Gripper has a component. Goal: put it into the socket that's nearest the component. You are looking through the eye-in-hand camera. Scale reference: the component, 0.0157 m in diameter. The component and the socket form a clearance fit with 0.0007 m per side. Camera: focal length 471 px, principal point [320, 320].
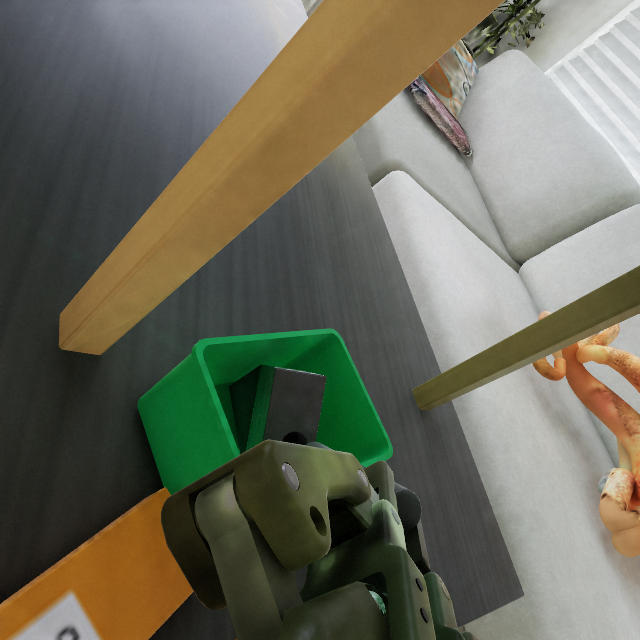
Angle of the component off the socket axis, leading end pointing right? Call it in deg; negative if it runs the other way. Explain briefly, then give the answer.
Leading end at [312, 455]
50 mm back along its center line: [345, 476]
If it were straight, that would be at [343, 480]
The difference has a component of 2.1 px right
At about 2.04 px/mm, that's 2.1 / 2.04 = 1.0 mm
Its back end leans asin(1.0 / 50) = 1° that way, so its leading end points left
So: -1
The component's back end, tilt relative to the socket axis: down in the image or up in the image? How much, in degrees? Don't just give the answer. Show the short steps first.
Leading end at [312, 455]
50 mm back along its center line: [345, 476]
If it were straight, that would be at [343, 480]
The difference has a component of 3.8 px up in the image
At about 2.2 px/mm, that's 3.8 / 2.2 = 1.7 mm
Its back end leans asin(1.7 / 50) = 2° that way, so its leading end points down in the image
So: 2 deg up
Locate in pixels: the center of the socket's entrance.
[294, 445]
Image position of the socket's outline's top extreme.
[294, 431]
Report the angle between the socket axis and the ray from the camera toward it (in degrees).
19
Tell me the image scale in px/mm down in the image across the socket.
1.6
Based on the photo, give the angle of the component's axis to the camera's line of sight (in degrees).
21
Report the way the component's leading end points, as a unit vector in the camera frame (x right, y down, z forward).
[-0.32, 0.08, 0.94]
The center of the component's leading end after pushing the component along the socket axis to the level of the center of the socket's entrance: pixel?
[300, 445]
